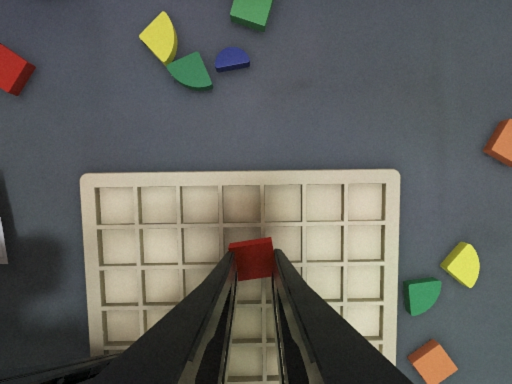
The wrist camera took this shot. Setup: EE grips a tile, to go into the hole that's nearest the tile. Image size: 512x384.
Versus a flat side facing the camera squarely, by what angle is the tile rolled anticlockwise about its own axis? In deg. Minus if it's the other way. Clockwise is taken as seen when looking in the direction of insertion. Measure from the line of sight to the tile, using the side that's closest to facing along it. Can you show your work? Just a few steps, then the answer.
Across its leading end, its midline runs from [233, 259] to [274, 253]
Square to the camera, that would run from [233, 256] to [274, 256]
So it's rolled about 11° anticlockwise
=> 11
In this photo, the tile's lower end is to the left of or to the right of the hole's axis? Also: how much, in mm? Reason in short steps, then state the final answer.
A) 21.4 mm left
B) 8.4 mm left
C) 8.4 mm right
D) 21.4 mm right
Leading end at [253, 256], hole at [242, 245]
Gap along the axis ≈ 16.3 mm
Pushed straight in, it lands at [254, 246]
Its miss has a component of 11.8 px to the right
Scale that way ≈ 1.4 px/mm
Offset = 11.8 / 1.4 = 8.4 mm
=> C
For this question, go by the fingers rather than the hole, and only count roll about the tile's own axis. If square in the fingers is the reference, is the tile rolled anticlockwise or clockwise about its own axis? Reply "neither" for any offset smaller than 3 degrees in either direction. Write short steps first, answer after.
Across its leading end, its midline runs from [233, 259] to [274, 253]
Square in the fingers, that would run from [233, 256] to [274, 256]
So it's rolled about 11° anticlockwise
=> anticlockwise
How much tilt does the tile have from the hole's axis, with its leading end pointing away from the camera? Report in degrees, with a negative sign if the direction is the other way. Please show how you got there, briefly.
If it were straight, the tile would be seen about 25° from end-on
It's seen about 42° from end-on
Its back end leans 42 - 25 = 17° further from the camera, so its leading end points nearer to the camera
=> -17
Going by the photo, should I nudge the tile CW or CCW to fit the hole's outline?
Nudge it 10° CW.
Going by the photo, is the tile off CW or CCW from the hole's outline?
It's off 10° CCW.
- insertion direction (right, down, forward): [-0.01, -0.04, 1.00]
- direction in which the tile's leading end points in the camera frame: [0.00, -0.33, 0.94]
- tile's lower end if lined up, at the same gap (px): [240, 255]
